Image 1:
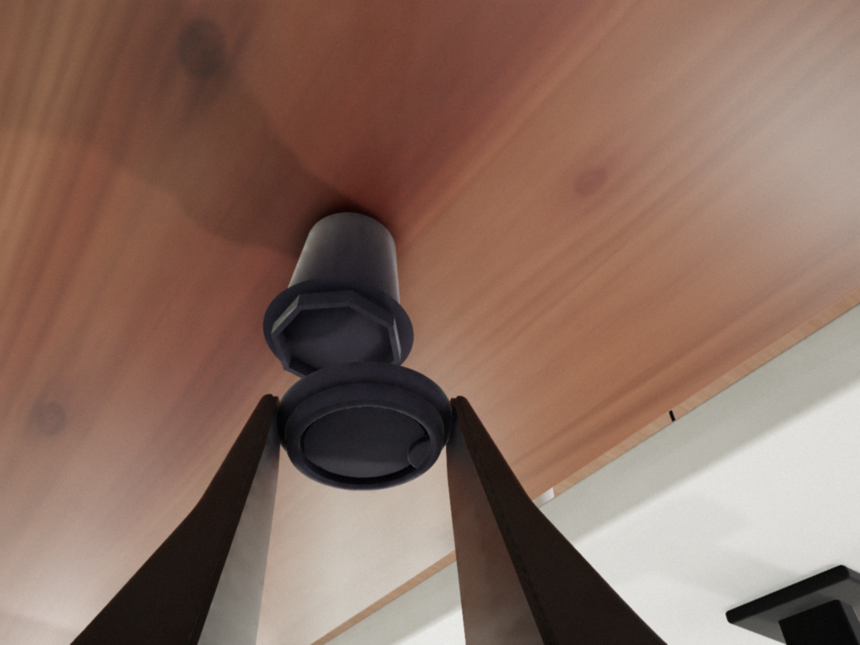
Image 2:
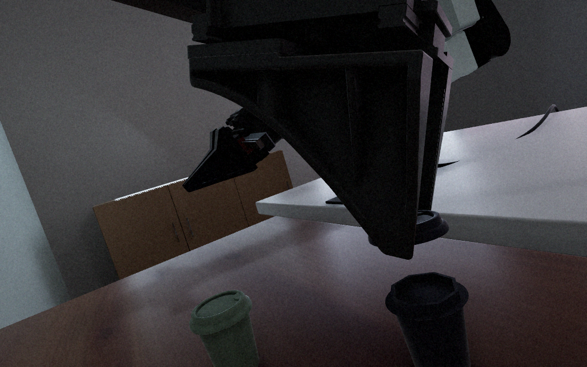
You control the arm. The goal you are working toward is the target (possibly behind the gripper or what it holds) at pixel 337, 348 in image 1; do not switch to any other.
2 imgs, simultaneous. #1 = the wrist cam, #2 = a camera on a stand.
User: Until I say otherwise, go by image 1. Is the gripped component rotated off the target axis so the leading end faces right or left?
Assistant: Left

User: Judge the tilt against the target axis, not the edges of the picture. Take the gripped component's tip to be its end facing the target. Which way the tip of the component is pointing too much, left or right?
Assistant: It points too much to the left.

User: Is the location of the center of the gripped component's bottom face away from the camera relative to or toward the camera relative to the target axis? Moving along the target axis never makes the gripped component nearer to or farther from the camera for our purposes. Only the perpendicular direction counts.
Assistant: Toward

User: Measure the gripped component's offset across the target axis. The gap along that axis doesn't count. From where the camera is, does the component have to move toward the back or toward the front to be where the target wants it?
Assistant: back

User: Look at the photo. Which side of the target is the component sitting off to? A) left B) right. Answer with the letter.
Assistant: B

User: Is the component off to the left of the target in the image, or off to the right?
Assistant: It's off to the right.
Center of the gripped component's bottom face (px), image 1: (365, 420)
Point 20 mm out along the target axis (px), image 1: (327, 416)
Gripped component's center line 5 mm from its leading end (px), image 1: (365, 440)
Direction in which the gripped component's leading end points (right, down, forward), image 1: [-0.07, -0.69, 0.72]
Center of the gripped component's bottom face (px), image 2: (407, 234)
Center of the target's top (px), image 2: (422, 287)
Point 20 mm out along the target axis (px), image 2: (412, 246)
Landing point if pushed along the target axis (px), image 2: (418, 279)
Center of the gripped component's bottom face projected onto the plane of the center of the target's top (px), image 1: (372, 341)

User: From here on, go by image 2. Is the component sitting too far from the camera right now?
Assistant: Yes
